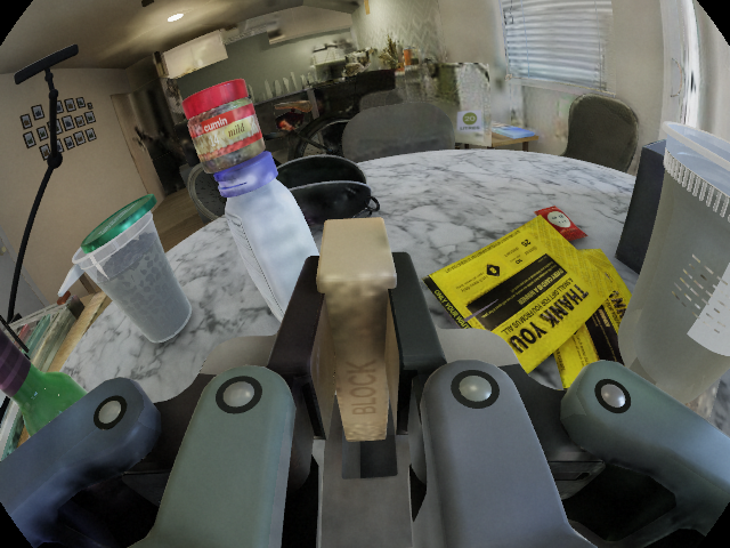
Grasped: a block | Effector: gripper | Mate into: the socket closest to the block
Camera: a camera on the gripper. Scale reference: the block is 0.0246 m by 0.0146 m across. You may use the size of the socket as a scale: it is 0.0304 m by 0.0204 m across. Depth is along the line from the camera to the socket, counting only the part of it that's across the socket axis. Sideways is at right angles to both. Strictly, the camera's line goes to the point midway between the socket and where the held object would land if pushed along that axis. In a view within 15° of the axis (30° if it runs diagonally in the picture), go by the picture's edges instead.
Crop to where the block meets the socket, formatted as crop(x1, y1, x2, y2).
crop(130, 70, 540, 480)
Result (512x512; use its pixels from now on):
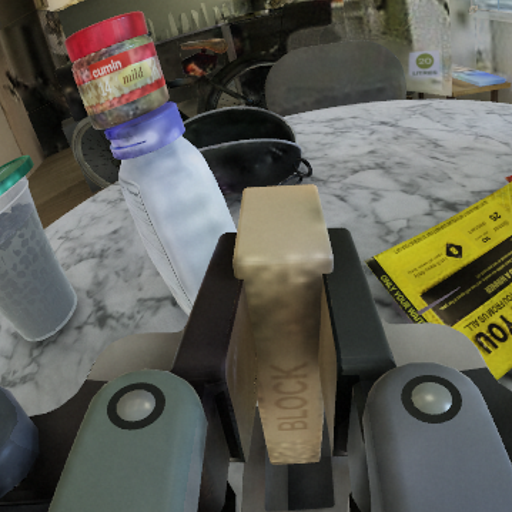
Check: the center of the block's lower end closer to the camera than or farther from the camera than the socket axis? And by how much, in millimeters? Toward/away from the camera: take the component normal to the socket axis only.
farther, 10.1 mm
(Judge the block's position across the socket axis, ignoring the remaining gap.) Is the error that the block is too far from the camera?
Yes
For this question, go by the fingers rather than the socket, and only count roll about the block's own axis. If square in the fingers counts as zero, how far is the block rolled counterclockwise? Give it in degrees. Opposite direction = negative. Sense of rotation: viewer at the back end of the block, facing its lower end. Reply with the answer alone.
2
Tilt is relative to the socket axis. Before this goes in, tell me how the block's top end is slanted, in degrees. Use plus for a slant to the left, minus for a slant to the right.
-9°
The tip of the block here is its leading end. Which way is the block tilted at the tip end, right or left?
Left
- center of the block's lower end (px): [293, 429]
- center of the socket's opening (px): [297, 463]
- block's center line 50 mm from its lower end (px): [286, 320]
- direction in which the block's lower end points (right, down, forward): [0.03, 0.81, 0.59]
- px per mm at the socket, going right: 3.3
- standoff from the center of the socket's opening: 3.5 mm
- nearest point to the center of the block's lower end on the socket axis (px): [295, 460]
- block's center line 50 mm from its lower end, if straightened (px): [250, 329]
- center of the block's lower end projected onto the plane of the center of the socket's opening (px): [295, 433]
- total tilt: 9°
